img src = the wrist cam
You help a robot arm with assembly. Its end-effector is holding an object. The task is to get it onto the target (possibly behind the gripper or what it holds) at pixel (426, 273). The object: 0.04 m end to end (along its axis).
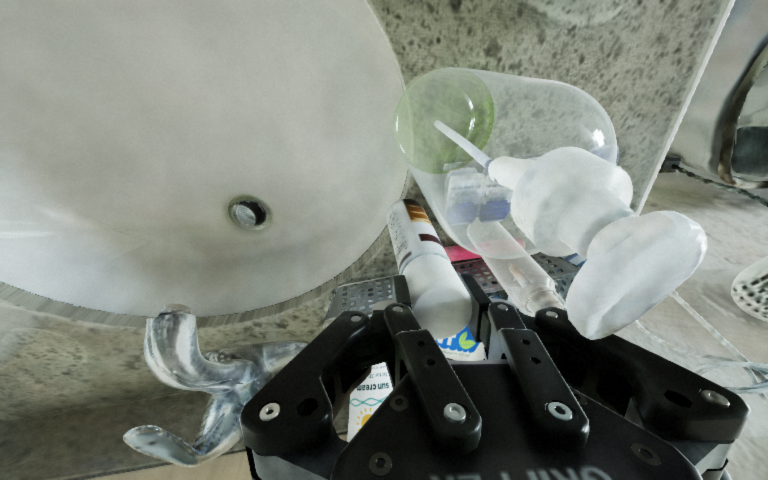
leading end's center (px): (428, 279)
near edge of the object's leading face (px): (419, 255)
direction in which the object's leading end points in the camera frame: [-0.01, -0.30, 0.96]
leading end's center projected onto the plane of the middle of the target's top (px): (426, 273)

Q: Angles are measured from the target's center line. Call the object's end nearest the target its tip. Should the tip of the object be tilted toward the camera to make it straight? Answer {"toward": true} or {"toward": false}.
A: {"toward": true}

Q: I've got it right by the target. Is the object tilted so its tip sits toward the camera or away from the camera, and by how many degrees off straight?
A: Tip away from the camera, 17°
